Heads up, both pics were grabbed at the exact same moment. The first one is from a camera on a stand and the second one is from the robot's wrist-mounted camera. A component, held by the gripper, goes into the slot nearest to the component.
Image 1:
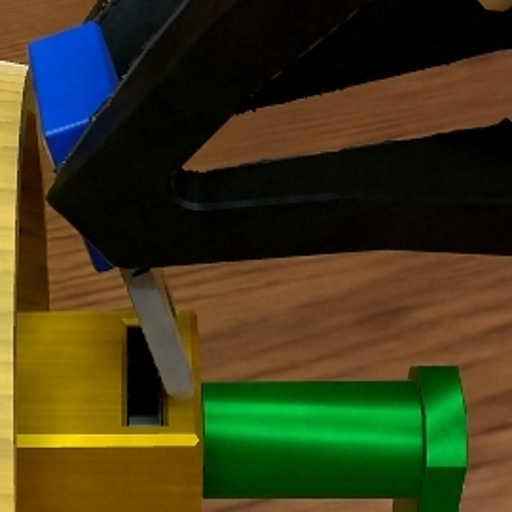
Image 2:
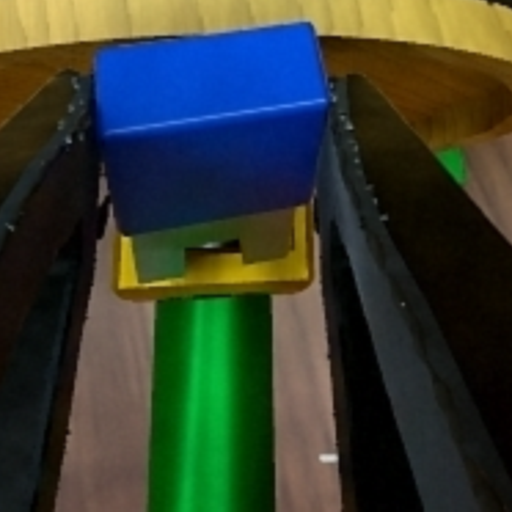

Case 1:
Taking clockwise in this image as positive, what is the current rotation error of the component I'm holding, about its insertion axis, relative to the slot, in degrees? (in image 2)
-7°
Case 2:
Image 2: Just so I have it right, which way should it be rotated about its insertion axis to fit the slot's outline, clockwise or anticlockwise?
Clockwise
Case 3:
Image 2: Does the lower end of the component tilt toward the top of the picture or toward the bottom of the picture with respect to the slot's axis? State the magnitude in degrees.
16 deg down
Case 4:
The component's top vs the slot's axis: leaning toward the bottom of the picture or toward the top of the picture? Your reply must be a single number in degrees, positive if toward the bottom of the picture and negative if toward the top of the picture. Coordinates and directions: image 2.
-16
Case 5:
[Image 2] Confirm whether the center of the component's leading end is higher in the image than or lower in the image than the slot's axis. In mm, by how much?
4.5 mm lower
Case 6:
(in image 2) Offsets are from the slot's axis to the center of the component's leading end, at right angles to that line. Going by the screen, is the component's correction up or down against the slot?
The correction is up on the screen.
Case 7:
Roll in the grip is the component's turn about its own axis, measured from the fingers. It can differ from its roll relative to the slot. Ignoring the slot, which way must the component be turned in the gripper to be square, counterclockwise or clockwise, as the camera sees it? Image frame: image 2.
It must be turned clockwise in the gripper.
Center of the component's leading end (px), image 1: (175, 358)
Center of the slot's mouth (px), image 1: (144, 370)
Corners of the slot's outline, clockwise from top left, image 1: (124, 320), (161, 320), (164, 423), (125, 423)
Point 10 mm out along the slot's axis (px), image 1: (143, 318)
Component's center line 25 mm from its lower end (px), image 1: (126, 227)
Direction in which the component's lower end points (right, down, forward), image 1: [0.34, 0.70, 0.62]
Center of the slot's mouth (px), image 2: (214, 228)
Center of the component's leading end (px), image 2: (213, 263)
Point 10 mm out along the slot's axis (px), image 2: (214, 221)
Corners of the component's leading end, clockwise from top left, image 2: (141, 264), (279, 239), (283, 262), (142, 288)
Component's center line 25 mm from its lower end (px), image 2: (212, 186)
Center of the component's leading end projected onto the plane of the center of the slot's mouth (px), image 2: (213, 264)
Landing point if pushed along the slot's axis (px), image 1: (175, 370)
